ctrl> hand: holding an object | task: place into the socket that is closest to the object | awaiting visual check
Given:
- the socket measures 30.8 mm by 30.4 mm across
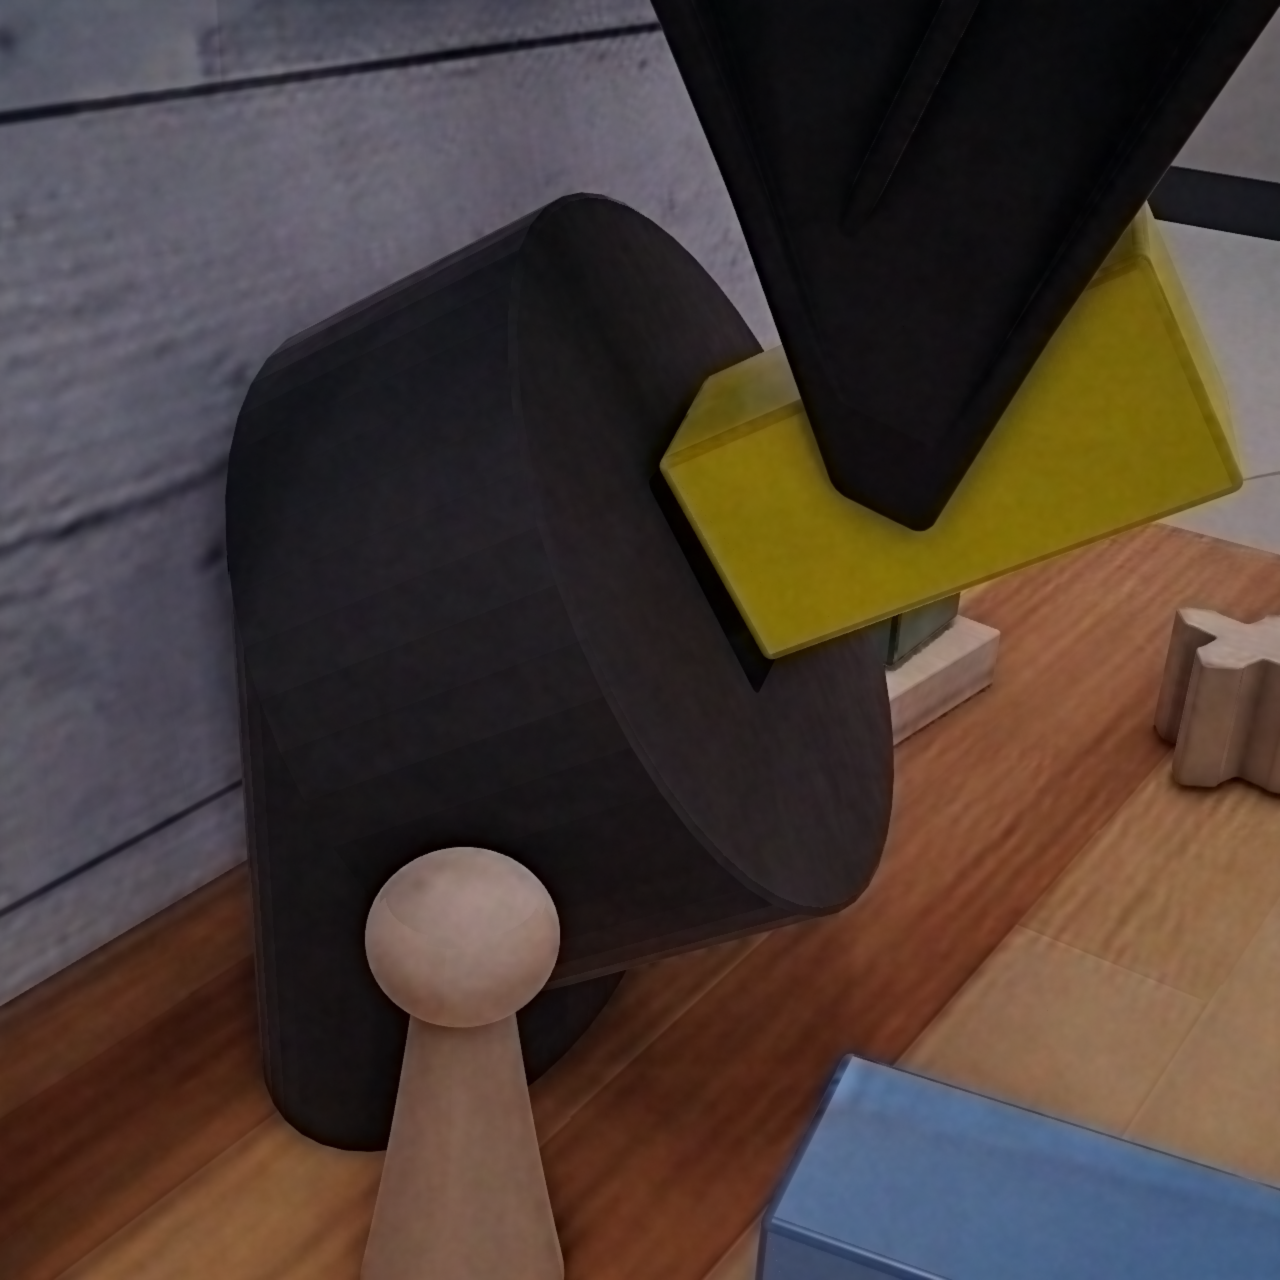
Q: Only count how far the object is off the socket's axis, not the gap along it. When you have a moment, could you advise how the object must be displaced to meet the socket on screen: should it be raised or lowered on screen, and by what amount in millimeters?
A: Lowered, 3 mm

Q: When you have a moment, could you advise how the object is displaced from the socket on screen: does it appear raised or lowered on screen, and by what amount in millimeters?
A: Raised, 3 mm

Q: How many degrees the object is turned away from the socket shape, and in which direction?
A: 5° counterclockwise

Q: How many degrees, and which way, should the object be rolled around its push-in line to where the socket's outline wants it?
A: 5° clockwise.

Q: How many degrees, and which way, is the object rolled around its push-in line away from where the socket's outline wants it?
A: 5° counterclockwise.

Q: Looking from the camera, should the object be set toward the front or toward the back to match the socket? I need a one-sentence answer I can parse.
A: It should be set toward the back.

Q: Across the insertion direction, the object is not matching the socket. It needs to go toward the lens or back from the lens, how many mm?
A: Back from the lens, 4 mm.
